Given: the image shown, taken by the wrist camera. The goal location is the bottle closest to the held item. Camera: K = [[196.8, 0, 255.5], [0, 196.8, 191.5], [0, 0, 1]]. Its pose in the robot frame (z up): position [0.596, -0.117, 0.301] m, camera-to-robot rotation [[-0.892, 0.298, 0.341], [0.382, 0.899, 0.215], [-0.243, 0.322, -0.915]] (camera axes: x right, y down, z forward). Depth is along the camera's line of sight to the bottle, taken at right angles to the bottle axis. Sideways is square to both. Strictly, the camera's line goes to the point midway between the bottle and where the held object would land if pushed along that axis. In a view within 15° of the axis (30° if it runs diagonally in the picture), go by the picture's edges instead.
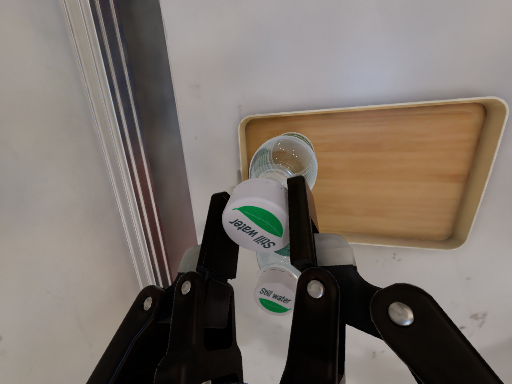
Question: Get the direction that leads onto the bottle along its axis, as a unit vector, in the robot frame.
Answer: [0.00, 0.00, -1.00]
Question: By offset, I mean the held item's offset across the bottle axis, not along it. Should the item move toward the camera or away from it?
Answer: away
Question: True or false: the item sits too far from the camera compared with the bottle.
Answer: False
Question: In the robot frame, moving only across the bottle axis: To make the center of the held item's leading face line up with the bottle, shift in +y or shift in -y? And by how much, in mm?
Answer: +y, 3.0 mm
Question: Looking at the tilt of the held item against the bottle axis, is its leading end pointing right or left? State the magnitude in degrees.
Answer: Left, 6.8 degrees
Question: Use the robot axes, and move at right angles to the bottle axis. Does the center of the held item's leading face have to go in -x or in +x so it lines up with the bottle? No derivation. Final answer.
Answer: +x
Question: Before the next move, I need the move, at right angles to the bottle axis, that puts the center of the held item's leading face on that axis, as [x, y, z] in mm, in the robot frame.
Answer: [2.4, 3.0, 0.0]
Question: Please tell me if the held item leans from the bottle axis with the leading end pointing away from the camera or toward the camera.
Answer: Toward
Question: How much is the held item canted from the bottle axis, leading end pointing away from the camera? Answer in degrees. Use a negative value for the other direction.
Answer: -12.4
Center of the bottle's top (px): (268, 197)
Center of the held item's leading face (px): (262, 206)
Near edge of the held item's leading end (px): (277, 181)
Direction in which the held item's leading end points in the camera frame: [0.22, -0.54, 0.81]
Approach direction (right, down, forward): [0.24, -0.32, 0.92]
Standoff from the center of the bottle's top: 22.3 mm
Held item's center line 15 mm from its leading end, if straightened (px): (255, 220)
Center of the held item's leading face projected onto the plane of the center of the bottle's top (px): (270, 192)
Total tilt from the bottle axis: 14.1 degrees
